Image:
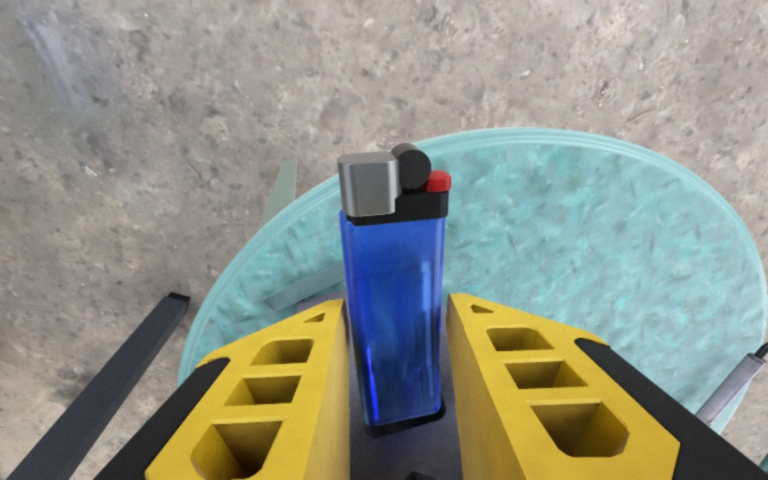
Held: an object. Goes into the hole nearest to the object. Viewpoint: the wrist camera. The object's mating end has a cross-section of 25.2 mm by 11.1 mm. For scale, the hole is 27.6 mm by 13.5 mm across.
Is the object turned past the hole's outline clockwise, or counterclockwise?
counterclockwise
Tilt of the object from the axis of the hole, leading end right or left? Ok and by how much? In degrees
12° left
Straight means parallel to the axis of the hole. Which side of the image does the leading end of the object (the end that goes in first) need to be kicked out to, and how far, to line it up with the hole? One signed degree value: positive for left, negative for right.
-12°
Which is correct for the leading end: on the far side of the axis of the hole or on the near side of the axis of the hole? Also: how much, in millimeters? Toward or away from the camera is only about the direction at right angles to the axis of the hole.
1.9 mm to the near side
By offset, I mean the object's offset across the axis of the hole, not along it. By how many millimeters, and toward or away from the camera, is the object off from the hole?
1.9 mm toward the camera.
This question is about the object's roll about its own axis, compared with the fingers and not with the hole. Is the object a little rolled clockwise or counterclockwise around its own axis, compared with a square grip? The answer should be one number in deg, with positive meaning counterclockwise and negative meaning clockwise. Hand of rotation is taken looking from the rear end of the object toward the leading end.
+8
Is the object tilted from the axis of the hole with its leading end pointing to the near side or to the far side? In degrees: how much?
3° to the far side
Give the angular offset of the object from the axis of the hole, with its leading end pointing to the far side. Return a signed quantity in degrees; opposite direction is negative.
+3
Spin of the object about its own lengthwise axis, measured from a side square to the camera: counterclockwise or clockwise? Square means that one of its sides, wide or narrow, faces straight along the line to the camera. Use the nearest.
Counterclockwise
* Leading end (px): [400, 406]
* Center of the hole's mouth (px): [403, 411]
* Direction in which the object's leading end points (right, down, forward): [0.04, 0.90, 0.44]
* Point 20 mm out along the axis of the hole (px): [388, 368]
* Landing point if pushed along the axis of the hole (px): [404, 416]
